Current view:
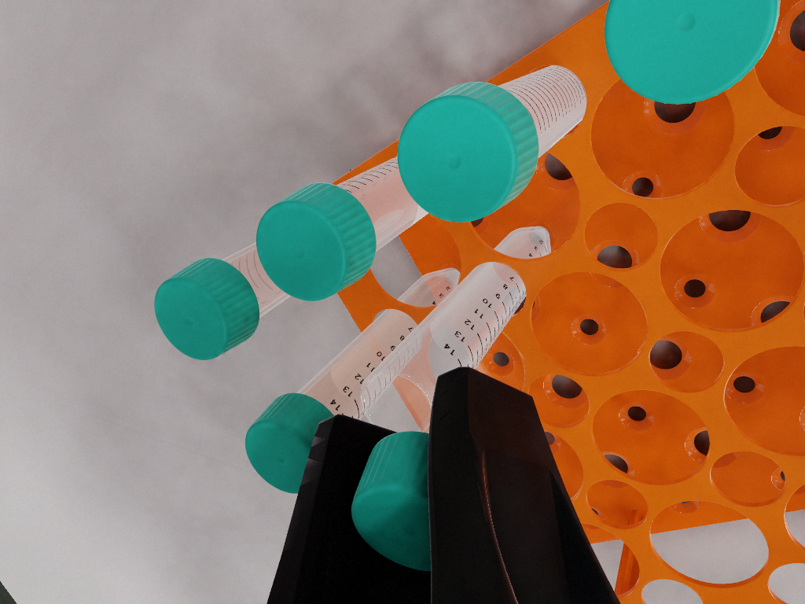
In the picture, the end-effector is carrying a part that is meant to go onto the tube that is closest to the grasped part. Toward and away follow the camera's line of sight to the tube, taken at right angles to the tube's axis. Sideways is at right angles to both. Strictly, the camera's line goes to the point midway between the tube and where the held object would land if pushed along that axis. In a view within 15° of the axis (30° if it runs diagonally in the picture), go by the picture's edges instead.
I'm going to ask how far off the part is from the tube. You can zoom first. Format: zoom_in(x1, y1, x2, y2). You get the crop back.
zoom_in(210, 194, 620, 604)
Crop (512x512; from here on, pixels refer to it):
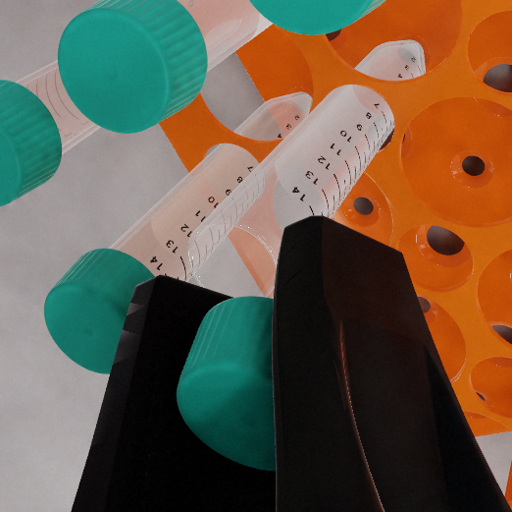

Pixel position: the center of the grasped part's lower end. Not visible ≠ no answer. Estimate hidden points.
(273, 354)

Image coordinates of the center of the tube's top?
(233, 265)

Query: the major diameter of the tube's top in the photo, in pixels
106

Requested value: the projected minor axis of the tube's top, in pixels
79

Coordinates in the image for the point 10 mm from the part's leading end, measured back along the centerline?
(251, 413)

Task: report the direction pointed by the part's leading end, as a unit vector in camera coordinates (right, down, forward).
[0.32, -0.53, 0.78]

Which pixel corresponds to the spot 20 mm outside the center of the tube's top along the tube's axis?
(171, 342)

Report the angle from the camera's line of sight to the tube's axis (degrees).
42

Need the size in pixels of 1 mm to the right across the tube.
6.4

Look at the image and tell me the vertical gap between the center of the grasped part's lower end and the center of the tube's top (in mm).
15.1

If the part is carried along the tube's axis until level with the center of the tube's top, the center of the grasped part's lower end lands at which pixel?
(312, 292)

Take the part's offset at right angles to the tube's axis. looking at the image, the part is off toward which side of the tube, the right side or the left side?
the right side

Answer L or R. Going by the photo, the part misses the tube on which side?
R

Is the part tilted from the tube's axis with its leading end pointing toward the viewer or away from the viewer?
Toward

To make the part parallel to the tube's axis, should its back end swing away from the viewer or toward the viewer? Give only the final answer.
Toward

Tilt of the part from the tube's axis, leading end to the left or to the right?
Left
